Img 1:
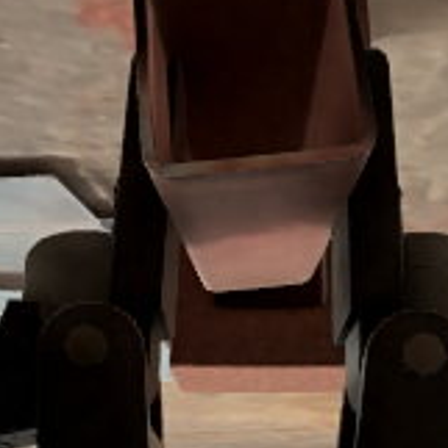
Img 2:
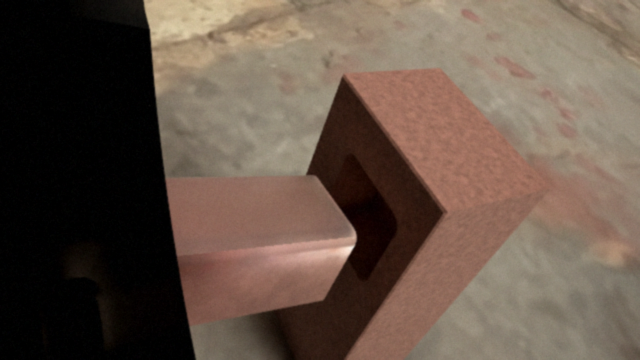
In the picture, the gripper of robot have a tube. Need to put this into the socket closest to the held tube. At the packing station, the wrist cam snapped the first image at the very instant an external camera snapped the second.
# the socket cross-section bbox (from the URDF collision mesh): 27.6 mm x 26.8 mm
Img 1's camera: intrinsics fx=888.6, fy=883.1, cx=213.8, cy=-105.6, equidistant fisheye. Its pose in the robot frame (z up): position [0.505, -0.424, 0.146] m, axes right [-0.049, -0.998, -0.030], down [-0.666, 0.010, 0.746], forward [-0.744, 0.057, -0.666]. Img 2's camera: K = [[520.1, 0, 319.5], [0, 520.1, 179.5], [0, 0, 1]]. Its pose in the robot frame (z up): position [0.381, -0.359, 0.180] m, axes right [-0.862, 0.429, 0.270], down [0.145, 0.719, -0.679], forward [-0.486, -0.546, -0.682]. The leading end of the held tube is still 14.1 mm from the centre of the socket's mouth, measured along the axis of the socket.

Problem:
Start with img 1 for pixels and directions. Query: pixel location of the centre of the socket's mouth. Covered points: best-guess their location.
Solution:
[268, 252]
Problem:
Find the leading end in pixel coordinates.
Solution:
[253, 233]
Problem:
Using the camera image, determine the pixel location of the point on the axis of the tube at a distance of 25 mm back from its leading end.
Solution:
[253, 210]
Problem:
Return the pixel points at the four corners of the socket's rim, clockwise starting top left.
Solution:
[212, 198], [324, 198], [327, 308], [208, 308]
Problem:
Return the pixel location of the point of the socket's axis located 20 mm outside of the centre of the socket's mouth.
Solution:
[268, 223]
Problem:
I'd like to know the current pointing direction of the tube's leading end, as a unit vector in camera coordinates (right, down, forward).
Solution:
[0.04, 0.53, 0.85]
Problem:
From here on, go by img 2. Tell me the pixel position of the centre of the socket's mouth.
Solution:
[356, 218]
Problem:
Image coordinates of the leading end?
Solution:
[316, 237]
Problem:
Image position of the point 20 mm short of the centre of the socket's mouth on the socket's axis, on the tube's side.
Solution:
[291, 232]
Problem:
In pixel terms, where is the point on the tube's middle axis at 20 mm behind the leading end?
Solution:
[247, 244]
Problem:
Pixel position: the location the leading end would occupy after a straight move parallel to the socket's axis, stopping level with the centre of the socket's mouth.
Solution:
[362, 227]
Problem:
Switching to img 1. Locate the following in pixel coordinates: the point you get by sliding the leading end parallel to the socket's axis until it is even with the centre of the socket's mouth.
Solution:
[254, 253]
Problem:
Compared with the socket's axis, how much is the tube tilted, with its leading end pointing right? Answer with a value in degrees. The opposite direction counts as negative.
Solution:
-0.4
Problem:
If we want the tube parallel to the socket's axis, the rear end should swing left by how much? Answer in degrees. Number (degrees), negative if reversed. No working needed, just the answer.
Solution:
+0.4
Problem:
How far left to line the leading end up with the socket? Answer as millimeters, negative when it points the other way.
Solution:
-3.2
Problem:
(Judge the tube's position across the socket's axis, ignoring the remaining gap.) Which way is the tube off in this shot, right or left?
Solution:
It's off to the left.
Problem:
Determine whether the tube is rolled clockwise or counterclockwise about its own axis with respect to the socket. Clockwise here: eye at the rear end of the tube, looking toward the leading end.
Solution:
counterclockwise
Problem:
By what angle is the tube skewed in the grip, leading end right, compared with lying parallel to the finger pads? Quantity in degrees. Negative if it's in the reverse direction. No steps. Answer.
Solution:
+0.7
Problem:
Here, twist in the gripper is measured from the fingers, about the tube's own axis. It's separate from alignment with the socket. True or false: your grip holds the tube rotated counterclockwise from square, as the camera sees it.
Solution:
True
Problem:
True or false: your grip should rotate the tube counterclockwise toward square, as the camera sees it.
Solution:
False
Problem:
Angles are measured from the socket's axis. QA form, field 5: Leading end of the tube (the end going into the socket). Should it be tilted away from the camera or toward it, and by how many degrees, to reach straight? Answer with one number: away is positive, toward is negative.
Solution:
-9.8°
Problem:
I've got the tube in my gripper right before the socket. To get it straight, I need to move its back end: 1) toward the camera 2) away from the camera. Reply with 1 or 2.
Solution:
2
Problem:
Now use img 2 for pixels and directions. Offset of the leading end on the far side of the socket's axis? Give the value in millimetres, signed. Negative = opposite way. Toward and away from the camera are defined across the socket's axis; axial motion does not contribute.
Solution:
-1.8
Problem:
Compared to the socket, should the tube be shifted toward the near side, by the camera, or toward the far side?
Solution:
Toward the far side, 1.8 mm.
